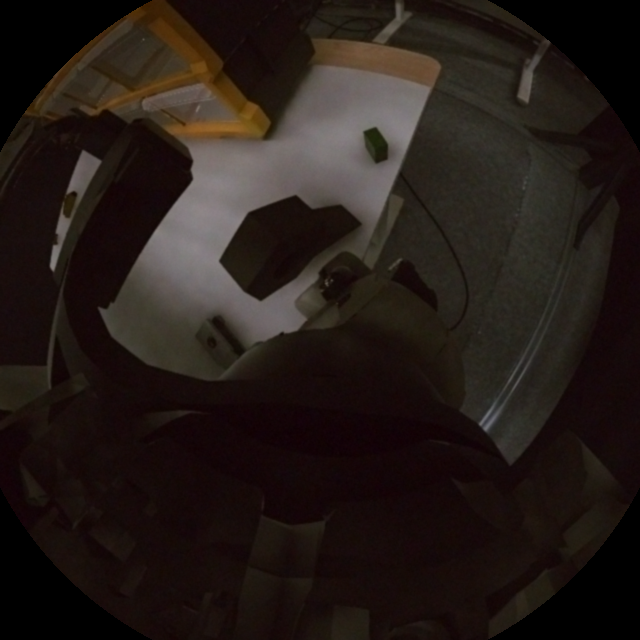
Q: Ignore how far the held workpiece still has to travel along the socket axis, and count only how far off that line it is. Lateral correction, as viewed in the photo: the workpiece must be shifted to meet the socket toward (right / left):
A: Right

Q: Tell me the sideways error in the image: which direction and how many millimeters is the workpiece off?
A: Left, 2 mm

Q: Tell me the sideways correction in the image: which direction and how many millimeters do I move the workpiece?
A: Right, 2 mm

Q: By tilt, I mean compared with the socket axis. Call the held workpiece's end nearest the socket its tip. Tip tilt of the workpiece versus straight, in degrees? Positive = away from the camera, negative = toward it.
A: -13°

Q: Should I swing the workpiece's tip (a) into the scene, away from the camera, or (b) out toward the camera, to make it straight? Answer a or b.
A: a
